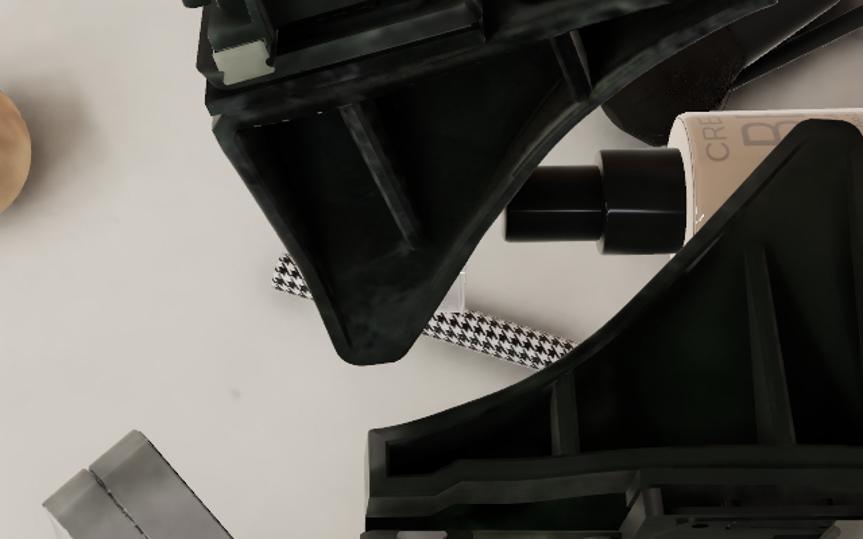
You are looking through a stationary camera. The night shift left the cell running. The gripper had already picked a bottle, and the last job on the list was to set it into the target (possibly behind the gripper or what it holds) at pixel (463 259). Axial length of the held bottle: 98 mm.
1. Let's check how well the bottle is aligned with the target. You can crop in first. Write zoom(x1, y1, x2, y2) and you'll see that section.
zoom(370, 0, 780, 410)
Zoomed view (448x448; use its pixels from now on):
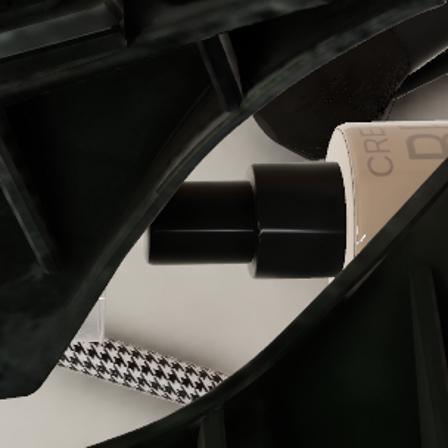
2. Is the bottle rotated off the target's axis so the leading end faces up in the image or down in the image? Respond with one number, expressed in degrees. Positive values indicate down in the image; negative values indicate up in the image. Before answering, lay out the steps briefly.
Leading end at (143, 224)
30 mm back along its center line: (298, 220)
If it were straight, that would be at (298, 225)
The difference has a component of 5.3 px up in the image
At about 5.18 px/mm, that's 5.3 / 5.18 = 1.0 mm
Its rear end leans asin(1.0 / 30) = 2° that way, so its leading end points down in the image
Answer: +2
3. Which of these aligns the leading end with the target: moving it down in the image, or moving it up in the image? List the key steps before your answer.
Leading end at (143, 224), target at (102, 283)
Gap along the axis ≈ 8.6 mm
Pushed straight in, it lands at (99, 223)
Its miss has a component of 59.9 px up in the image
Scale that way ≈ 5.26 px/mm
Offset = 59.9 / 5.26 = 11.4 mm
Answer: Down
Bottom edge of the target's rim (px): (101, 341)
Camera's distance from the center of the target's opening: 43.4 cm
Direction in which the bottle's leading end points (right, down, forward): [-1.00, 0.03, -0.05]
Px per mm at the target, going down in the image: 5.3
